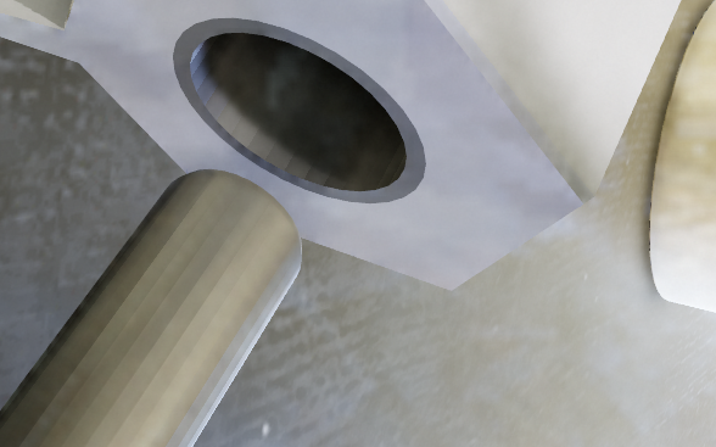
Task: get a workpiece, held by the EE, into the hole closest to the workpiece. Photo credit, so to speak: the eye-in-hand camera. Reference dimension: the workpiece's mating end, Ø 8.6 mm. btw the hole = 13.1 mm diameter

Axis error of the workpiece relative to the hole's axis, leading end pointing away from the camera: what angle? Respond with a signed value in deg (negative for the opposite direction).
13
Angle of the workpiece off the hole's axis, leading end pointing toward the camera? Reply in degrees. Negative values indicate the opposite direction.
-13
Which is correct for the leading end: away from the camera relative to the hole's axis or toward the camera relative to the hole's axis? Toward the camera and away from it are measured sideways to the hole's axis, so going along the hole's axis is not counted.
Away
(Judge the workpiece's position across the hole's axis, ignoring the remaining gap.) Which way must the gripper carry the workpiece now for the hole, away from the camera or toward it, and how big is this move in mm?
Toward the camera, 3.9 mm.
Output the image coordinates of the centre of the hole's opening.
(295, 115)
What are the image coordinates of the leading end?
(238, 221)
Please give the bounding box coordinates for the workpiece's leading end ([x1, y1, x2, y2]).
[171, 161, 308, 278]
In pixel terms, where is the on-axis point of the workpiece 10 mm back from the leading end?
(149, 352)
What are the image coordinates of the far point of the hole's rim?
(267, 162)
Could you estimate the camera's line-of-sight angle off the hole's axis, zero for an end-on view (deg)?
61 deg
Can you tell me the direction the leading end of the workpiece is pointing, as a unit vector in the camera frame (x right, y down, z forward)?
[0.47, -0.61, 0.64]
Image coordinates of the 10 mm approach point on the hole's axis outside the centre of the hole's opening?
(208, 262)
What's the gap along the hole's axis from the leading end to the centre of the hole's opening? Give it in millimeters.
5.4 mm
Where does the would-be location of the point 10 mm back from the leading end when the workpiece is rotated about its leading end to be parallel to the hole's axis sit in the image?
(148, 373)
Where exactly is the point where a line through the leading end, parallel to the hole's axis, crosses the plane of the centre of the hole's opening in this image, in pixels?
(282, 146)
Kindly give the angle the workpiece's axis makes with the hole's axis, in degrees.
14 deg
